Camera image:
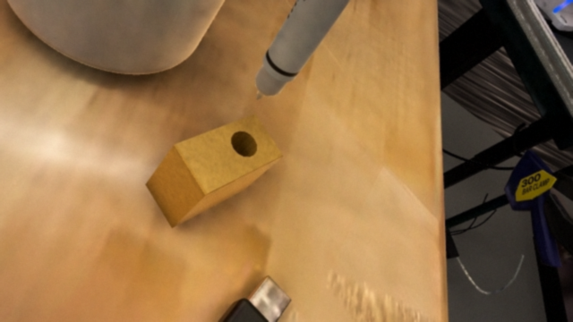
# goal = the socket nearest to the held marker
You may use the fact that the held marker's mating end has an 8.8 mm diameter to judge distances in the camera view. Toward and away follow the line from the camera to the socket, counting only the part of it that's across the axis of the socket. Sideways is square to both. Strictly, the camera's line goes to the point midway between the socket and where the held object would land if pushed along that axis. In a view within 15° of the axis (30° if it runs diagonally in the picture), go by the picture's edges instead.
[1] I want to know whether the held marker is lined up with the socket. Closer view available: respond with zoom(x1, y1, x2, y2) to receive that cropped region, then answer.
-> zoom(200, 0, 400, 200)
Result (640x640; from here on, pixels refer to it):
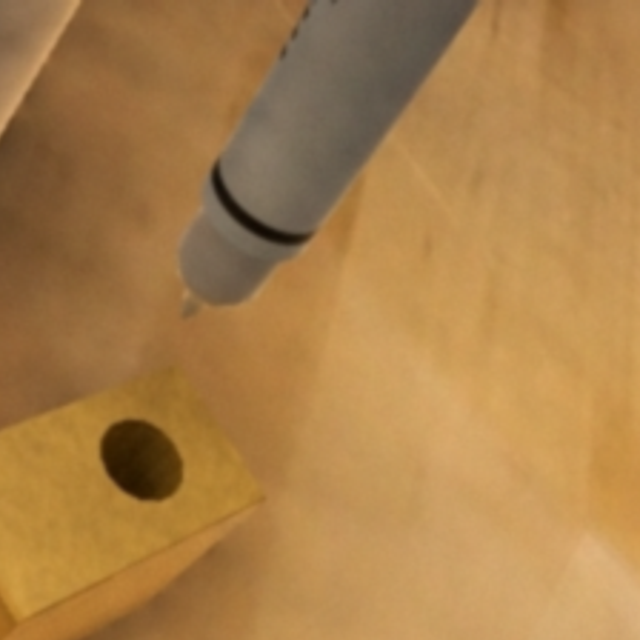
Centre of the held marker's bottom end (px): (184, 316)
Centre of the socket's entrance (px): (142, 459)
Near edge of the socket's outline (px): (118, 487)
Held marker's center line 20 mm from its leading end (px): (282, 172)
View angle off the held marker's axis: 47°
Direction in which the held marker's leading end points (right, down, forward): [-0.46, 0.50, 0.74]
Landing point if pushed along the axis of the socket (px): (120, 390)

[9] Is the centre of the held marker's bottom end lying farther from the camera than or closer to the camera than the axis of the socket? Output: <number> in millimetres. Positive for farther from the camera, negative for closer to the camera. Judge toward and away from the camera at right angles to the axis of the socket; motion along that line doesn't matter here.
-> 4.9

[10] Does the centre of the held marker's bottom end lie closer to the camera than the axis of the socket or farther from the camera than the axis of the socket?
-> Farther

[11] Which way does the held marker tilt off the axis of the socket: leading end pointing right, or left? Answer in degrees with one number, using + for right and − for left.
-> 5

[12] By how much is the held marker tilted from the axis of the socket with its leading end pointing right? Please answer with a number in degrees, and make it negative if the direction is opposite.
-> 5
